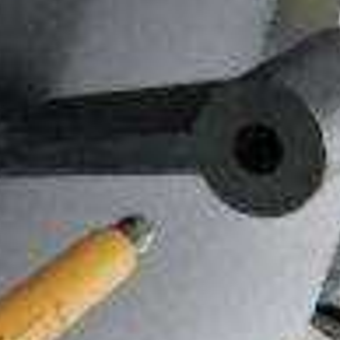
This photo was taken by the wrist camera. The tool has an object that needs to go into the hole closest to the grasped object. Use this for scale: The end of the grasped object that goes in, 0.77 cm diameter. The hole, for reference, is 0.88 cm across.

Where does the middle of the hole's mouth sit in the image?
(257, 149)

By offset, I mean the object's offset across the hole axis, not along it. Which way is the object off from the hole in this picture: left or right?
left

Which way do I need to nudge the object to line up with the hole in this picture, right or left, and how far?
Right, 6.7 mm

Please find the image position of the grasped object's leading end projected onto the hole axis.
(182, 203)

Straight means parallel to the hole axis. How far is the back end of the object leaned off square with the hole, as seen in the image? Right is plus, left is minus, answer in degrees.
6°

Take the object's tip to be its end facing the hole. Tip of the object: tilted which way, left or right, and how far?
6° to the left

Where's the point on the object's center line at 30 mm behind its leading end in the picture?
(52, 298)

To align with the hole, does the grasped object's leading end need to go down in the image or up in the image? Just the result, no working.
up

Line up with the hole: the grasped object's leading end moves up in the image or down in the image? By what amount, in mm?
up, 5.2 mm

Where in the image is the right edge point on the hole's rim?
(283, 153)

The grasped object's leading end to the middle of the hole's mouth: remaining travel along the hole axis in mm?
28.3 mm

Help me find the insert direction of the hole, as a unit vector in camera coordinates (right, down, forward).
[0.46, -0.28, 0.84]

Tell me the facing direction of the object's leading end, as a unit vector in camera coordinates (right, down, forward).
[0.36, -0.24, 0.90]

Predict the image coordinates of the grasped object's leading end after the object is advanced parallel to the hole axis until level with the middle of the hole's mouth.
(218, 173)

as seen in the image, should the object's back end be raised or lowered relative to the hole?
it should be lowered.

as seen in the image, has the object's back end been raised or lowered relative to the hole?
it's been raised.
